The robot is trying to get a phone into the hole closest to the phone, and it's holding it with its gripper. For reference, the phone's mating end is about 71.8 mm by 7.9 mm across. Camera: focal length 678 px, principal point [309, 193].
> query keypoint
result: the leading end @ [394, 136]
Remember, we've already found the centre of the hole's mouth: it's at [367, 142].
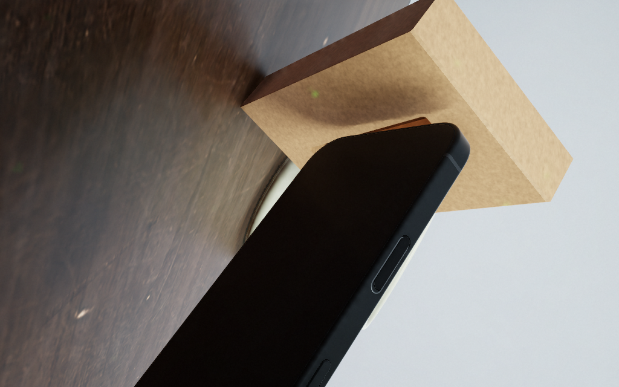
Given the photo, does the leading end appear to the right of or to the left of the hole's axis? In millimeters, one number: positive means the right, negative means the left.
6.8

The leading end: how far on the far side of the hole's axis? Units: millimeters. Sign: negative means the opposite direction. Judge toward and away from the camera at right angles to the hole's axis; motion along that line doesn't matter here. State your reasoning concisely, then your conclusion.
Leading end at [394, 136], hole at [367, 142]
Gap along the axis ≈ 8.4 mm
Pushed straight in, it lands at [406, 119]
Its miss has a component of 41.5 px nearer to the camera
Scale that way ≈ 1.51 px/mm
Offset = 41.5 / 1.51 = 27.5 mm
Answer: -27.5

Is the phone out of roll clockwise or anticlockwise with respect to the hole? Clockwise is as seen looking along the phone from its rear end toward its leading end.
clockwise

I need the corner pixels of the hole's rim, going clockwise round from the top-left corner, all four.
[308, 148], [424, 115], [441, 135], [322, 163]

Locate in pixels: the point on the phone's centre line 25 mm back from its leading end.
[356, 190]

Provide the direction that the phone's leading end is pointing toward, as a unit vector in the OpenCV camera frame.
[0.54, -0.73, 0.42]

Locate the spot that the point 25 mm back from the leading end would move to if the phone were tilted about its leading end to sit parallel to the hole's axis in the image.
[356, 190]
